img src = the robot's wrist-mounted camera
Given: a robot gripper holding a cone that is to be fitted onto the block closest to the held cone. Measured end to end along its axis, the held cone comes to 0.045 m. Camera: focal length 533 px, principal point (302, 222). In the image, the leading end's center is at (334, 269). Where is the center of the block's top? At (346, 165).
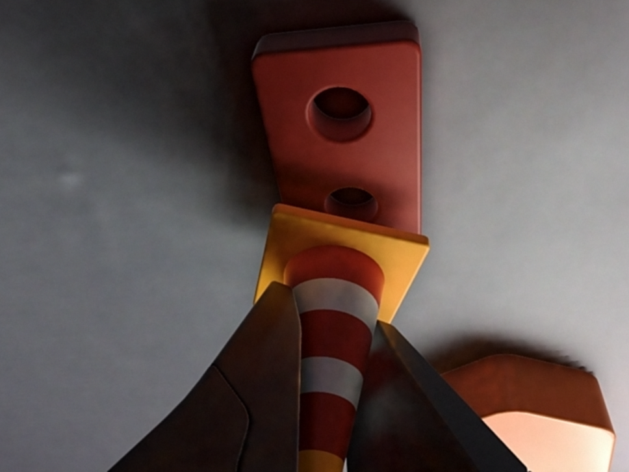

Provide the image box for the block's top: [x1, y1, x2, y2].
[245, 38, 423, 253]
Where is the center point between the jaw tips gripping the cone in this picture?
(328, 317)
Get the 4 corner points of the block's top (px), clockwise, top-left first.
(245, 57), (421, 38), (423, 249), (294, 253)
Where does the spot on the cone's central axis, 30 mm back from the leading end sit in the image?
(321, 417)
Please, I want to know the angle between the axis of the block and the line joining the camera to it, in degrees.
38 degrees
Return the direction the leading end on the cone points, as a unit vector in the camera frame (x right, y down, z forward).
[0.11, -0.68, 0.72]
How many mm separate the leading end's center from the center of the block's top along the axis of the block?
5 mm
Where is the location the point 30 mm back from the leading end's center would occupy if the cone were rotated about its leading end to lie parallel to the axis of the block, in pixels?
(322, 418)
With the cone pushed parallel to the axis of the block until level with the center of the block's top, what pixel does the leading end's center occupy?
(336, 250)
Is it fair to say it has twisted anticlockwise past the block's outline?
No
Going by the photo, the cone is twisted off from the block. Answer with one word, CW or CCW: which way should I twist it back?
CCW
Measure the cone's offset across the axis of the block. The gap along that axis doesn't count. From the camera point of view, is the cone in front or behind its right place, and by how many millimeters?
Behind, 21 mm
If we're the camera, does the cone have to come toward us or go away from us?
toward us
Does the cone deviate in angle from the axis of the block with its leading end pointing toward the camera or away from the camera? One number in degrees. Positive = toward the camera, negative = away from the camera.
-1
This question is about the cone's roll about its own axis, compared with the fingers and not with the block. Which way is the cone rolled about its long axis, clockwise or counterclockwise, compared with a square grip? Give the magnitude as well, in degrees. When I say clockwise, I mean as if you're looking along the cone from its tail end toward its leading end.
counterclockwise, 13 degrees
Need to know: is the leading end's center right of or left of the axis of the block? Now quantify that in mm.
left, 1 mm
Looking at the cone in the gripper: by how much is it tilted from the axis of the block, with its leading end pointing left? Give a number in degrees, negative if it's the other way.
0
